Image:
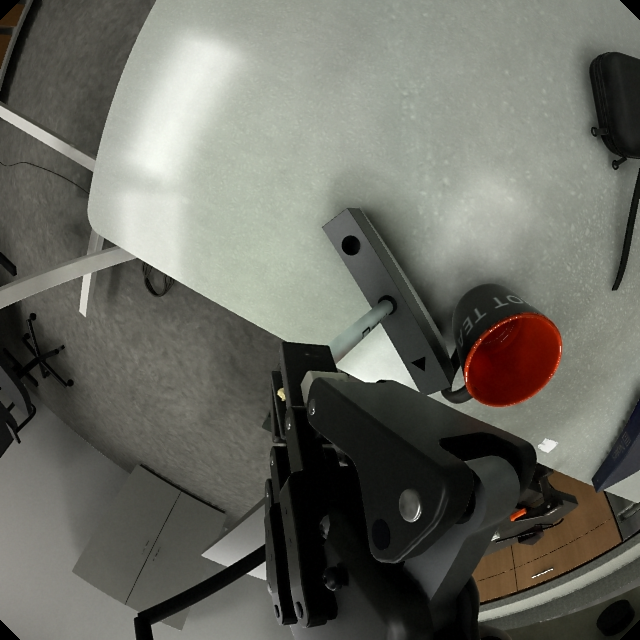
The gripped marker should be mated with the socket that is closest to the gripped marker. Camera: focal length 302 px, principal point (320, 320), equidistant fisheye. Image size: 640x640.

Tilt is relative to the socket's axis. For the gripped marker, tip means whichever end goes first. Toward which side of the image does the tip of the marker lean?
Right
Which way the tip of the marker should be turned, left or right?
It should be turned to the left.
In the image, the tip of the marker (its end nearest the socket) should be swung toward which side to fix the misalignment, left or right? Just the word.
left
